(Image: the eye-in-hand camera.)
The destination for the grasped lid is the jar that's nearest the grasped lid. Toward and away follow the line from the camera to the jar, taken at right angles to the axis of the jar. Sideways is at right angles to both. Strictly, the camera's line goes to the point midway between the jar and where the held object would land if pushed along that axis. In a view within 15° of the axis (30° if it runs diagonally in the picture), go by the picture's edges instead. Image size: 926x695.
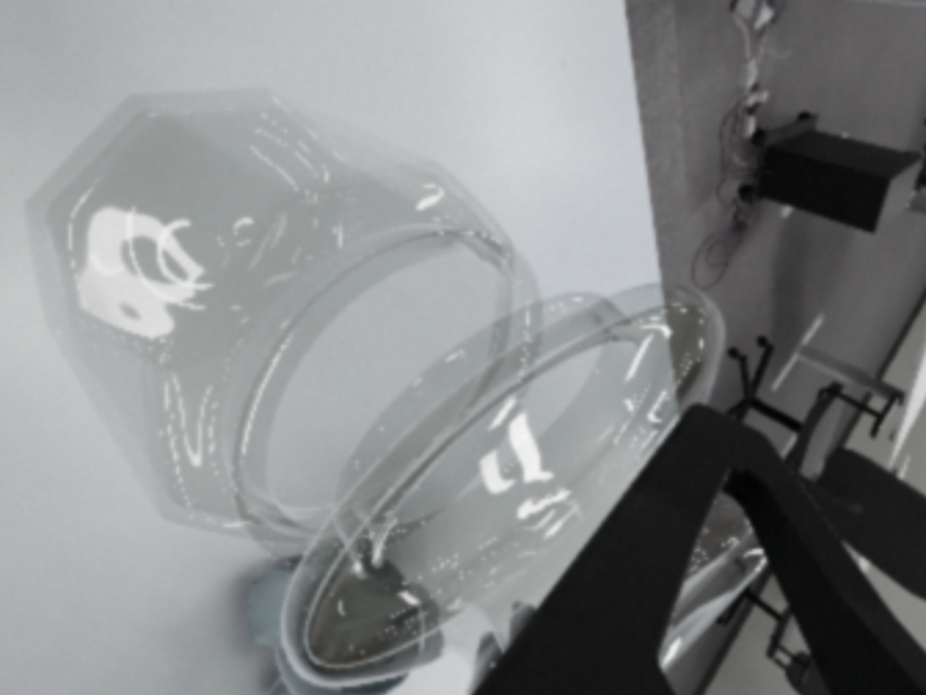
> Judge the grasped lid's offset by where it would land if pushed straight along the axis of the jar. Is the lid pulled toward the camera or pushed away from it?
pulled
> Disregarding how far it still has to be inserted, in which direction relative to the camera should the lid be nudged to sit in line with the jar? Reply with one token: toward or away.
away
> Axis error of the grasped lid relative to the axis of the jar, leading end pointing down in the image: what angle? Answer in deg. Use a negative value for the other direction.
-14
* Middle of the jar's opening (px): [420, 398]
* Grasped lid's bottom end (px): [490, 415]
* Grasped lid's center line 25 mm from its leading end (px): [564, 516]
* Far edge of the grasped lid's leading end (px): [533, 446]
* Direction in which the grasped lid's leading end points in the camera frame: [-0.61, -0.59, 0.53]
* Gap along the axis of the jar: 36 mm
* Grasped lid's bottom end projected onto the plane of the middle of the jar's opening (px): [390, 338]
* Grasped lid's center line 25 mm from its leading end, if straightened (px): [580, 485]
